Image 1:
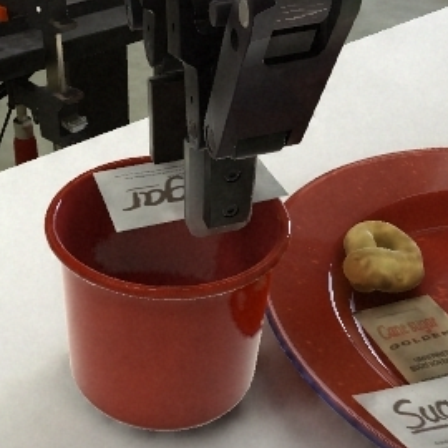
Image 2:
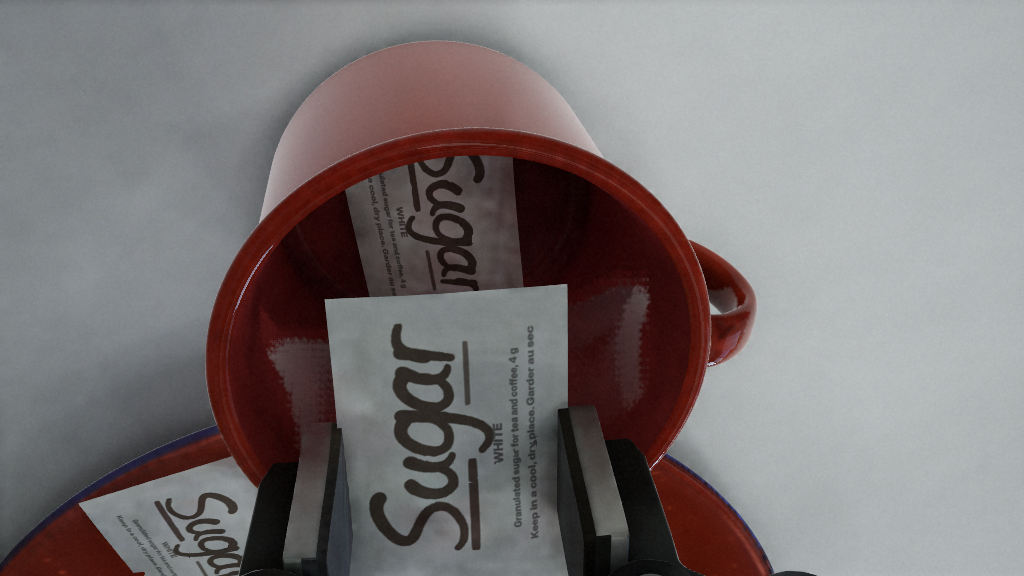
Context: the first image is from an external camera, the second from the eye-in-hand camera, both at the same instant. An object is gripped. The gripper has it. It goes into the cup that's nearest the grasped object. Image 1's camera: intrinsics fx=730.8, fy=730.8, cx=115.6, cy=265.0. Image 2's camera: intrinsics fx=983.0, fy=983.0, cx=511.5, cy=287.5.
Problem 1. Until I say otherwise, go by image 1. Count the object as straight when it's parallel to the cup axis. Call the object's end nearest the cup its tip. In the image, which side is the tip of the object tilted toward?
Right
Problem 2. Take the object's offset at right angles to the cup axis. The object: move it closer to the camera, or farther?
Farther
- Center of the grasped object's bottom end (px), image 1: [180, 188]
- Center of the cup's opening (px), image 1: [167, 214]
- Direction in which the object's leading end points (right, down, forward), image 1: [0.09, 0.78, 0.62]
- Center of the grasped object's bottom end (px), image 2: [458, 436]
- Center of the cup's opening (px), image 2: [468, 375]
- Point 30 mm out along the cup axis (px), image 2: [491, 485]
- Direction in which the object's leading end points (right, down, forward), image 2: [-0.16, -0.42, 0.89]
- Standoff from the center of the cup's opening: 12.6 mm
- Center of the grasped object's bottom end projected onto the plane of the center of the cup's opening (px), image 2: [451, 393]
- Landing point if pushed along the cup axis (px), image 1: [179, 217]
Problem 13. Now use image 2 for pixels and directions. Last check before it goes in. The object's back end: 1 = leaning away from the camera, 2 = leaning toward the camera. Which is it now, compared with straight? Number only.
2
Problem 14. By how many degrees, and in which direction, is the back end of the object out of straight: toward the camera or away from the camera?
4°, toward the camera
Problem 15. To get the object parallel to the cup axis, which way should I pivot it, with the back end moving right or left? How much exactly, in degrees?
1° left
